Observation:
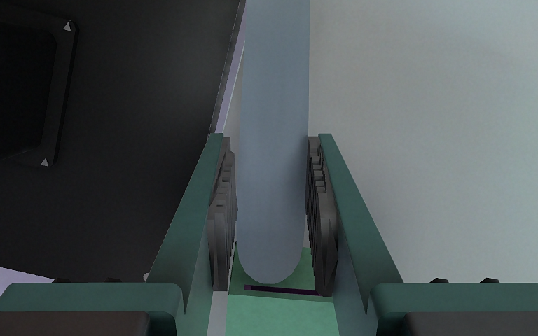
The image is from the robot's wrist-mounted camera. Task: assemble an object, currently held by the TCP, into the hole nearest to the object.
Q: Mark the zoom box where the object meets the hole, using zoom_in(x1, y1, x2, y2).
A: zoom_in(130, 36, 430, 336)
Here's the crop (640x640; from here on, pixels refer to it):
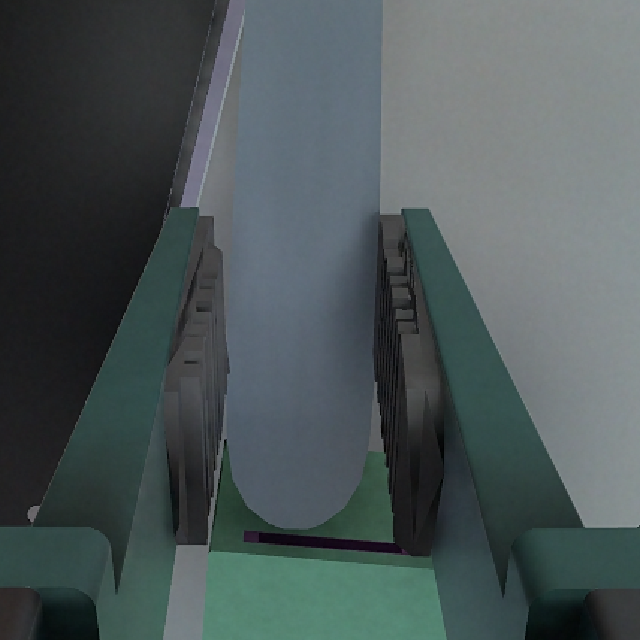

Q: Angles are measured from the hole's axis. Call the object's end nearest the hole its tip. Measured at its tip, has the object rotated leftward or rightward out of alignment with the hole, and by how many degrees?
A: Rightward, 4.2°

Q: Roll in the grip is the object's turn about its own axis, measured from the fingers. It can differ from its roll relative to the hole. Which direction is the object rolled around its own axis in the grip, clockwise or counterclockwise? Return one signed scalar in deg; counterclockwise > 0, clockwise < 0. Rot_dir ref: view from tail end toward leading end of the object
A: 1.6

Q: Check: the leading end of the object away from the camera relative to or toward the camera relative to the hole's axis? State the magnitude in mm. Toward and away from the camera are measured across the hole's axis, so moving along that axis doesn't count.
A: Toward, 0.6 mm

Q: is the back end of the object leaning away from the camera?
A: yes

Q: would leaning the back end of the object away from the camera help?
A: no

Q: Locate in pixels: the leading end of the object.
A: [295, 525]

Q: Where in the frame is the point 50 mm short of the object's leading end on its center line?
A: [305, 234]

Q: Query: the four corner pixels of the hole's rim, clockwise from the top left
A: [258, 532], [401, 544], [402, 553], [258, 541]

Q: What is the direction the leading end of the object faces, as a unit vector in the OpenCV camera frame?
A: [-0.03, 0.96, 0.28]

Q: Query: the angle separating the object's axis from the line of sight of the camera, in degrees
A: 59.7°

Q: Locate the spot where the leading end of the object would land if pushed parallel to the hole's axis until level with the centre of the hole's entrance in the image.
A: [293, 540]

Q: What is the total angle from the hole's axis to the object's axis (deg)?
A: 8.1°
